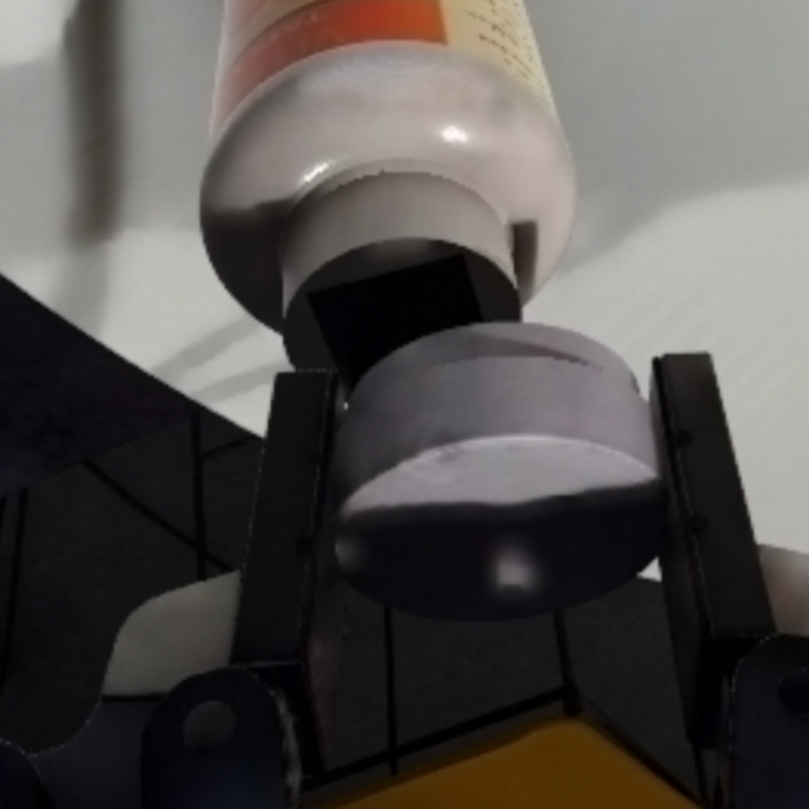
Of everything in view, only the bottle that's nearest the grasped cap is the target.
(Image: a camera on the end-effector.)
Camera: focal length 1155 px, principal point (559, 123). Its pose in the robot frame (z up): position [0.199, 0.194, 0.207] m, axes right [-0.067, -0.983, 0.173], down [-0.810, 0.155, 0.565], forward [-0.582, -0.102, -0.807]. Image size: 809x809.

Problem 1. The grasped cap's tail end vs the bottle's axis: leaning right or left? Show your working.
Leading end at (495, 416)
10 mm back along its center line: (500, 489)
If it were straight, that would be at (506, 482)
The difference has a component of 6.4 px left
At about 8.62 px/mm, that's 6.4 / 8.62 = 0.7 mm
Its tail end leans asin(0.7 / 10) = 4° that way, so its leading end points right
Final answer: Left
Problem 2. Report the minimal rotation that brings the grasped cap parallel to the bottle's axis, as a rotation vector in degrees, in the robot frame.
[4, 6, 0]
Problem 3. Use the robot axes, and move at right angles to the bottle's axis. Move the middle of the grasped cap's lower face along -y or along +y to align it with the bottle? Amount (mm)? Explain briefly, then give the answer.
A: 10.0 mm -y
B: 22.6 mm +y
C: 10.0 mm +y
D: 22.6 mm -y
Move right ≈ -10.0 mm, along [-0.04, -1.00, 0.00]
Move to the far side ≈ -0.1 mm, along [-1.00, 0.04, 0.00]
y: -10.0 × -1.0 + -0.1 × 0.04 = 10.0 mm
Final answer: C
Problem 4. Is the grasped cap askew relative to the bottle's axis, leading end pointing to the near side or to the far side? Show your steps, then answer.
If it were straight, the grasped cap would be seen about 49° from end-on
It's seen about 55° from end-on
Its tail end leans 55 - 49 = 6° to the far side, so its leading end points to the near side
Final answer: Near side
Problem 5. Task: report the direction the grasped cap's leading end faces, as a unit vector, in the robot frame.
[0.10, -0.08, -0.99]
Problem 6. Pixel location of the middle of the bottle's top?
(404, 329)
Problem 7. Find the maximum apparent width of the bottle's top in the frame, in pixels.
241 px
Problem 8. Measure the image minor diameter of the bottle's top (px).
171 px
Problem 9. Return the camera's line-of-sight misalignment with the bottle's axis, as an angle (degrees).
45°
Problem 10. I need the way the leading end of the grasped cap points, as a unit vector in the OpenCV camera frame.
[-0.10, -0.66, 0.75]
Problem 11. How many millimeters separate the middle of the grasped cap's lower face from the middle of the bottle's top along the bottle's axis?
17.3 mm
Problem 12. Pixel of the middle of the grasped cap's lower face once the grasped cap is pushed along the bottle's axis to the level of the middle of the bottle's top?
(478, 318)
